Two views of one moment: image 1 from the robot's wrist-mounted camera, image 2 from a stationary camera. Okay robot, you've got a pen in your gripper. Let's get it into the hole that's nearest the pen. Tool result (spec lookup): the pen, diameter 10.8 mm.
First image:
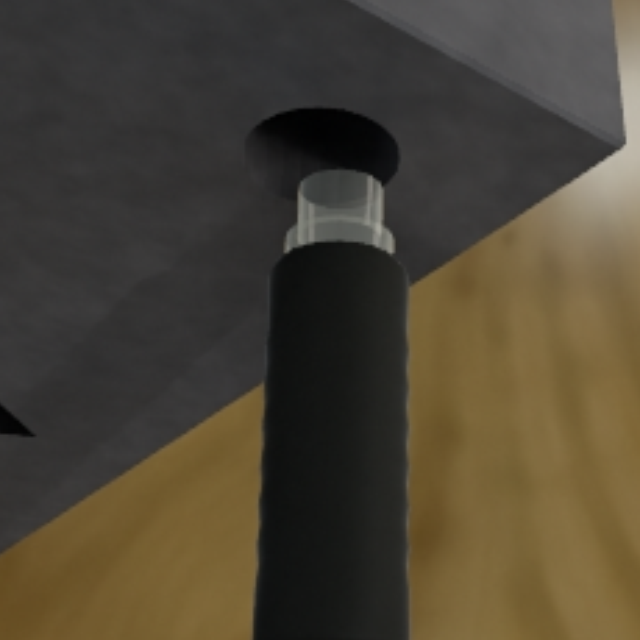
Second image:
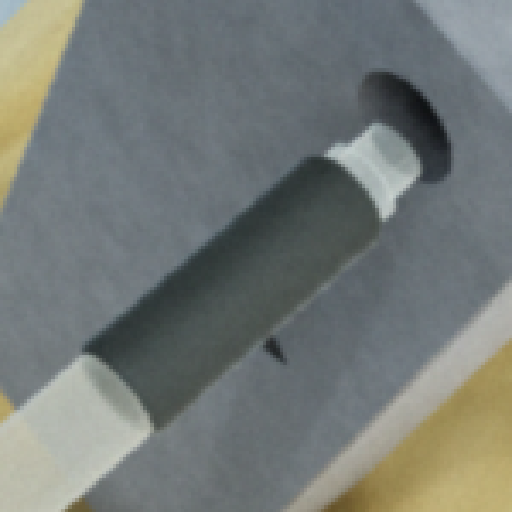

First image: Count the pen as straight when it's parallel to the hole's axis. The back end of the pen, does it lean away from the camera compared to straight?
Yes
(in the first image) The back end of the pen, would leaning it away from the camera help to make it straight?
No
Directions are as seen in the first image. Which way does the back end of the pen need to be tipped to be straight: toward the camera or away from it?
The back end needs to be tipped toward the camera.
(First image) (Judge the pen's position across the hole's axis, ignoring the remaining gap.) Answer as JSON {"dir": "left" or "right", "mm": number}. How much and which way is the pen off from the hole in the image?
{"dir": "right", "mm": 1.7}
